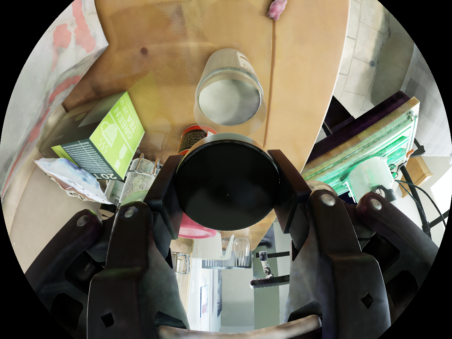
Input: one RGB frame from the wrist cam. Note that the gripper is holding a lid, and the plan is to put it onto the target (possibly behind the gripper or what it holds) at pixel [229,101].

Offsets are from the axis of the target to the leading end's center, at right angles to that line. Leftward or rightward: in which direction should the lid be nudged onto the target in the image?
Rightward

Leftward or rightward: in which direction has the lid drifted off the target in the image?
Leftward

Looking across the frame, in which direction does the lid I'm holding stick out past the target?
To the left.

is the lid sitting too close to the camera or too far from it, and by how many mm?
too far from the camera, 14.8 mm

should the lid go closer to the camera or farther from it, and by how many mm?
closer to the camera, 14.8 mm

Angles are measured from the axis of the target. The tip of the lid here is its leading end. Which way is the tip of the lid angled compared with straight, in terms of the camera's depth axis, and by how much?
Away from the camera, 28.0°
